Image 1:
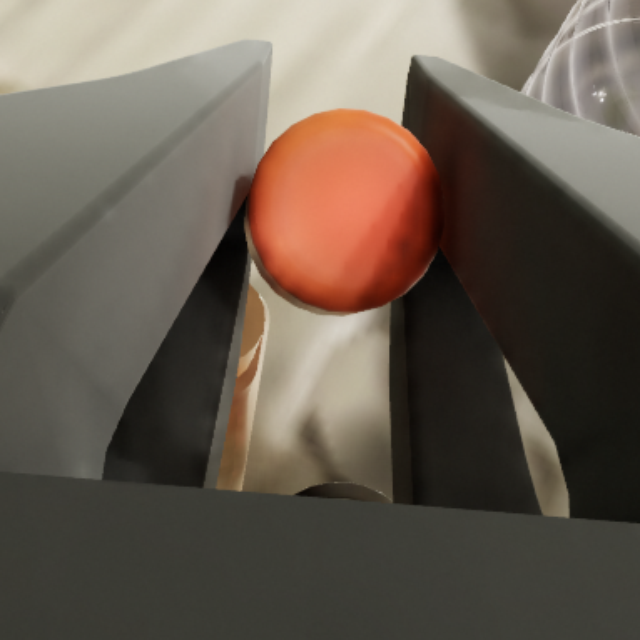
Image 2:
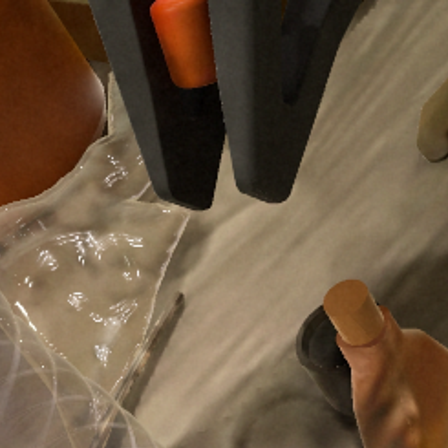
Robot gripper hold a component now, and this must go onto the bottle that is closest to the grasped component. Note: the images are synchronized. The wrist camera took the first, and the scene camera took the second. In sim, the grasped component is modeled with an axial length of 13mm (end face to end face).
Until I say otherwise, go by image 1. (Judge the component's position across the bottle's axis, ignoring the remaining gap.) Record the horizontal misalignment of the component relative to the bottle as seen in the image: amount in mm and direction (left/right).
6.3 mm right
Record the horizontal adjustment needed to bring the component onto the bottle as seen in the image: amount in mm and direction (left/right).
6.3 mm left
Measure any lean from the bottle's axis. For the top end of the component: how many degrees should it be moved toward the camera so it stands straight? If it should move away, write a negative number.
-17.7°
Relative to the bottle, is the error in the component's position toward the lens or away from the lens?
Toward the lens
